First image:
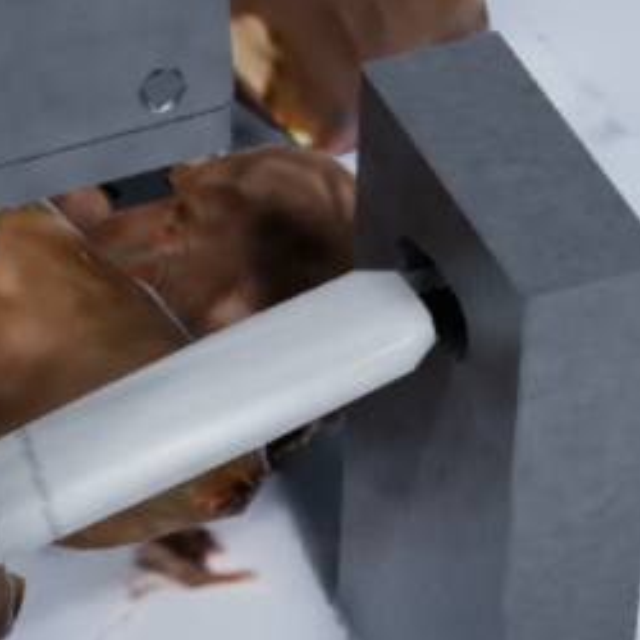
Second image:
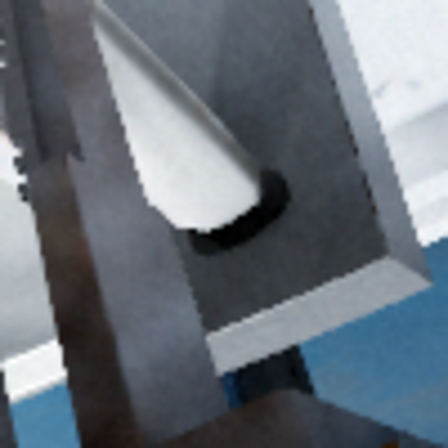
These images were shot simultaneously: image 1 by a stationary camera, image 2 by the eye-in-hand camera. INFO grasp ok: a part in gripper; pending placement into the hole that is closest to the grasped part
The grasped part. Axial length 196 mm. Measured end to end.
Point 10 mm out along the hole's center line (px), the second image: (210, 197)
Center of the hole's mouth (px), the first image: (432, 299)
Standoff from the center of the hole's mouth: 1.6 mm
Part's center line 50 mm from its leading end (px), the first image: (91, 456)
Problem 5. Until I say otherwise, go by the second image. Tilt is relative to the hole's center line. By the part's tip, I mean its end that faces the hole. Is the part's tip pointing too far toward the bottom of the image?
Yes
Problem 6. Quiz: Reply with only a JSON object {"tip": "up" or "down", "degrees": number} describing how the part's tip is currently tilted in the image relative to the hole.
{"tip": "down", "degrees": 10.6}
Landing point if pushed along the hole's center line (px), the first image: (432, 299)
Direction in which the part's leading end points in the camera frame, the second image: [0.54, 0.64, 0.55]
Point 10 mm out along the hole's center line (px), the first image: (365, 316)
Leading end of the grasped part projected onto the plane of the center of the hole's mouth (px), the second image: (237, 213)
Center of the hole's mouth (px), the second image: (237, 212)
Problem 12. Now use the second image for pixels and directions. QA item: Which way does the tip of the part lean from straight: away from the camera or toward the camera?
The tip leans 11.3° toward the camera.
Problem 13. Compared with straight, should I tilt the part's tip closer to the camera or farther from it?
Farther from the camera.
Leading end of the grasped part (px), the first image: (421, 301)
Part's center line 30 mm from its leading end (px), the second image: (141, 121)
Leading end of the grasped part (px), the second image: (233, 211)
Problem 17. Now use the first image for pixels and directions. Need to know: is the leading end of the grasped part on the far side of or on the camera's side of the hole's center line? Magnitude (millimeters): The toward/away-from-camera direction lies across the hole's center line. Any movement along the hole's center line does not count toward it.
Camera's side, 0.1 mm
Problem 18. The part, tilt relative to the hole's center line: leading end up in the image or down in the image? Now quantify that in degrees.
Up, 10.5°
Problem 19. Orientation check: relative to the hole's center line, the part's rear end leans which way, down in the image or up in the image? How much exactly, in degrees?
Down, 10.5°
